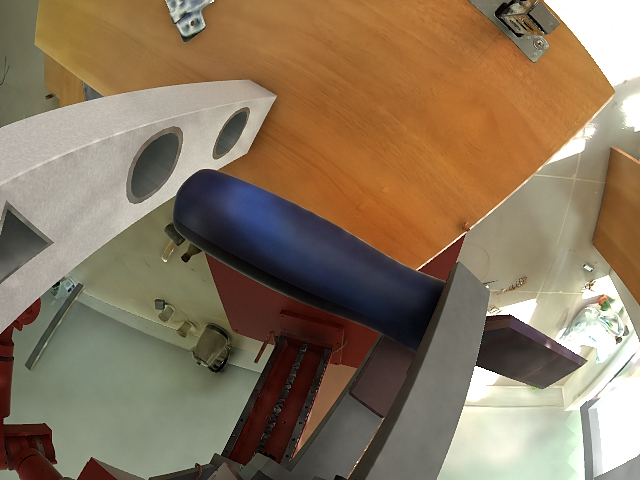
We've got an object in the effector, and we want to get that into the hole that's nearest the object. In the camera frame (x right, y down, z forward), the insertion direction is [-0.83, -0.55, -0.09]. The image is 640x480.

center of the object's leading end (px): [181, 194]
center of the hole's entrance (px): [155, 165]
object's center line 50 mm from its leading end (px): [296, 252]
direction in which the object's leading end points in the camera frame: [-0.89, -0.44, -0.11]
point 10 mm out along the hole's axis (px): [170, 176]
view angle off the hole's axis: 61.4°
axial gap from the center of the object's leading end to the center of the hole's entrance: 27 mm
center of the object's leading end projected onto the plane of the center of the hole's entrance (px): [135, 160]

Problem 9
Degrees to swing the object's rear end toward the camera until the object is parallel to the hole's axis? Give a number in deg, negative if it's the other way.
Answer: 0.3

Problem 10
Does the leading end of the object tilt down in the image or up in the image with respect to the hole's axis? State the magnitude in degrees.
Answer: down, 7.0°

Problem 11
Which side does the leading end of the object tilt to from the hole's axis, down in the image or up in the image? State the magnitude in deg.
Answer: down, 7.0°

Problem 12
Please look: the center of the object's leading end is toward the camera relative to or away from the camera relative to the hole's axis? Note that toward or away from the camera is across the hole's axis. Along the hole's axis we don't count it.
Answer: toward

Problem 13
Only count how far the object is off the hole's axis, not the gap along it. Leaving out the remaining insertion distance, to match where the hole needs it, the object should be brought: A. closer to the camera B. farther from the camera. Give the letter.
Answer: B
